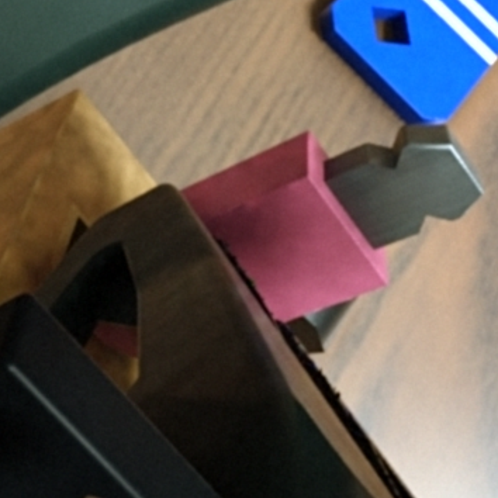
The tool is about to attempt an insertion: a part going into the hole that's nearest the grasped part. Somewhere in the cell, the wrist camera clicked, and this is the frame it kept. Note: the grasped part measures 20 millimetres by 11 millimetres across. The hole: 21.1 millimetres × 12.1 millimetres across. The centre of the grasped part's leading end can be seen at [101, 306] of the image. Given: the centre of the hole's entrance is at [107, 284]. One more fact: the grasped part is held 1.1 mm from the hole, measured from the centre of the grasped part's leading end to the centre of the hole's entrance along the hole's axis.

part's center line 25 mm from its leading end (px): [234, 252]
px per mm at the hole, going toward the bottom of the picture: 6.2
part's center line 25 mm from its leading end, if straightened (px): [237, 257]
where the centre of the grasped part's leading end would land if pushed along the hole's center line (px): [95, 308]

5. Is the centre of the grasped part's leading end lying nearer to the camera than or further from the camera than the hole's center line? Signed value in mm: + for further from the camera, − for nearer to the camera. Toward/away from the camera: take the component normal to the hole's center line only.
-6

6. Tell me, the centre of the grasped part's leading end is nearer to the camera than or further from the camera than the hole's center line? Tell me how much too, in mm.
6 mm nearer

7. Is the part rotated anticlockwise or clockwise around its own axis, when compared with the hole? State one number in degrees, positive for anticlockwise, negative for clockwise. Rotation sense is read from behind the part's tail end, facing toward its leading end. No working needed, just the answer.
-3

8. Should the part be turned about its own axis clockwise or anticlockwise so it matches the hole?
anticlockwise

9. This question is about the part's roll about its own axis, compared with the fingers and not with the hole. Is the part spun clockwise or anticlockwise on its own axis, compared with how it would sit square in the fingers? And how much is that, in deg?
1° clockwise

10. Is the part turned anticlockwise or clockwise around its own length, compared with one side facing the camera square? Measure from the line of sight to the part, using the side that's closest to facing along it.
anticlockwise
